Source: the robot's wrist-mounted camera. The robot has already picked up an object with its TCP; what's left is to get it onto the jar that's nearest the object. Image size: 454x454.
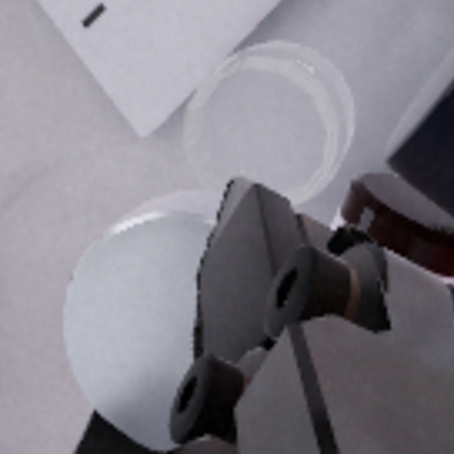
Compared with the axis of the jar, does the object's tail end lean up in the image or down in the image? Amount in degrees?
3° up
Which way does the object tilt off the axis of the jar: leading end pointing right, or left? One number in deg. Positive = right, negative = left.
-2
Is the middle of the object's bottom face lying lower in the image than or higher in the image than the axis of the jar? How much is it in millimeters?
18.0 mm lower
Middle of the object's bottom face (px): (202, 302)
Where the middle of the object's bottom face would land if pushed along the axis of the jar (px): (256, 224)
